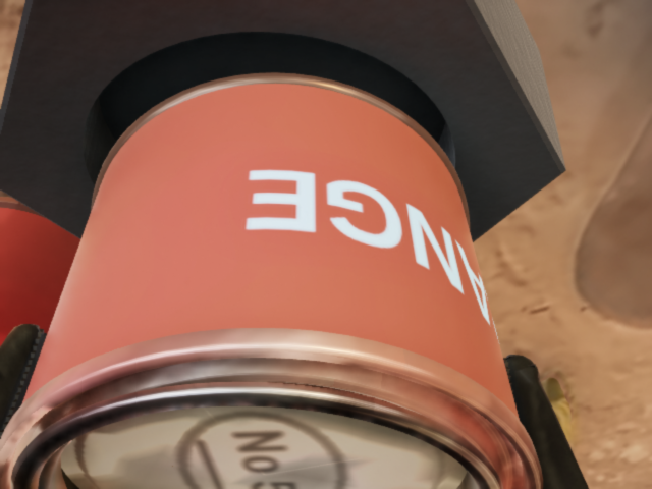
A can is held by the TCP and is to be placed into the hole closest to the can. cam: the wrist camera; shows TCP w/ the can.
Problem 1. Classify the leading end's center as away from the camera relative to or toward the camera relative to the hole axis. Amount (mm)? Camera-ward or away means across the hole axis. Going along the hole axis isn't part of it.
3.2 mm toward
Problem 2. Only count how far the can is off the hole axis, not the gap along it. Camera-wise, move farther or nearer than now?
Farther
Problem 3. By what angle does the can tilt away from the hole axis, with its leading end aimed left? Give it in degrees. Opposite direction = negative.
-0.9
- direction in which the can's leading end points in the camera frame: [0.00, -0.66, 0.75]
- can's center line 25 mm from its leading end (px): (276, 328)
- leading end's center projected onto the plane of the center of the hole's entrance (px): (285, 169)
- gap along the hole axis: 19.7 mm
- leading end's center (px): (282, 241)
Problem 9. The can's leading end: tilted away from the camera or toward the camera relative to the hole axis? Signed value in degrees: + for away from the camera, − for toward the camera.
+15.4
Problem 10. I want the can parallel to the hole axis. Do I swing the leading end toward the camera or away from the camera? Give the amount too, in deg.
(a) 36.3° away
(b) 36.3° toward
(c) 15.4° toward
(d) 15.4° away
c
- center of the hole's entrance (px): (271, 177)
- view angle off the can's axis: 41.4°
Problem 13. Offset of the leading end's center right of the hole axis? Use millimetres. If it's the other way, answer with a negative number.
+3.0
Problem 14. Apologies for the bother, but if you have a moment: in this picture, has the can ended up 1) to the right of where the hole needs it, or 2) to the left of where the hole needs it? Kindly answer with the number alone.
1
